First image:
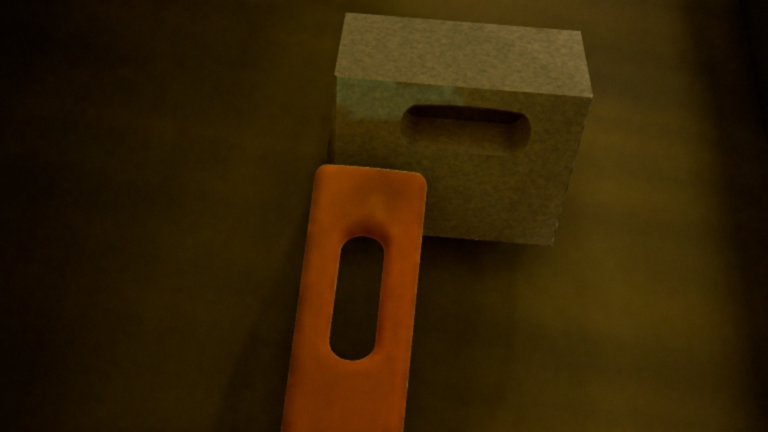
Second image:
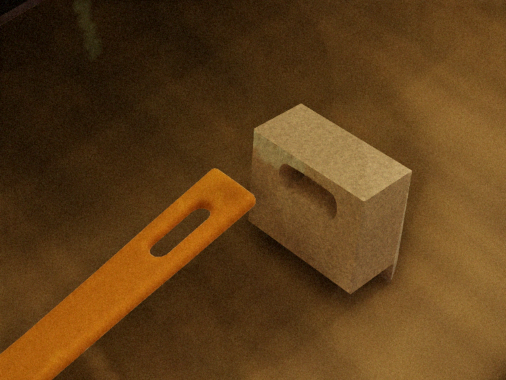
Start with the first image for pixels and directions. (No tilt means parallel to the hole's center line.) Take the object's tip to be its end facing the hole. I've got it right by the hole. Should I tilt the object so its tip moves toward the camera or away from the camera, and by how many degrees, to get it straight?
Tip away from the camera, 16°

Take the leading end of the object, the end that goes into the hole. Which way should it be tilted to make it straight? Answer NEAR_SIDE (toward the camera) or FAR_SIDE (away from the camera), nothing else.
FAR_SIDE

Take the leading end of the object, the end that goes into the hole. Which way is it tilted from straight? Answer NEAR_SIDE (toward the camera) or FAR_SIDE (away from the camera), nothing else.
NEAR_SIDE

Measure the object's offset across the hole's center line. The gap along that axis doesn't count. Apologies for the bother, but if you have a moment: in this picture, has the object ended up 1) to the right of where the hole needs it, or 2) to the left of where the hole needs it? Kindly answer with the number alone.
2

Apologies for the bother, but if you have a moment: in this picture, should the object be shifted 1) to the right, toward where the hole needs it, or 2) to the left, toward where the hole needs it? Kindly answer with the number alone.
1

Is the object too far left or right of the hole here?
left

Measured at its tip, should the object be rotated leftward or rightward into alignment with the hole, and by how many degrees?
Leftward, 2°

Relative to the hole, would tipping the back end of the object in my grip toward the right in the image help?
Yes

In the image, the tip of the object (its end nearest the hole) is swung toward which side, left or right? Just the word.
right

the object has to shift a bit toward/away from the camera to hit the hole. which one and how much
away, 1.4 mm
